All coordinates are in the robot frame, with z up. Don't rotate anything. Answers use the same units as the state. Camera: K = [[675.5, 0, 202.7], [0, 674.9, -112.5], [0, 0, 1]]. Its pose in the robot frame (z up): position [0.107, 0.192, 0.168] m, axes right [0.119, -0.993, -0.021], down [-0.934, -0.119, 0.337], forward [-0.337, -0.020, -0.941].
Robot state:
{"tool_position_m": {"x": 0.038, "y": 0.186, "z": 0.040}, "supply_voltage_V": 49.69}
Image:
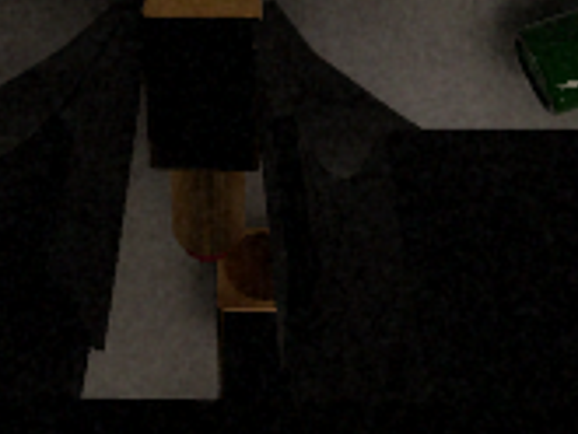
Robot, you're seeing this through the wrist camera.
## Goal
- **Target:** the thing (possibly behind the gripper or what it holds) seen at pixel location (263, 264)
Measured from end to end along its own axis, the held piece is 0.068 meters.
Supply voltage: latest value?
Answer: 49.69 V
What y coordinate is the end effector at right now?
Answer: 0.186 m
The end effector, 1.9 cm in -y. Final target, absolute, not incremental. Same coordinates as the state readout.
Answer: {"x": 0.038, "y": 0.167, "z": 0.040}
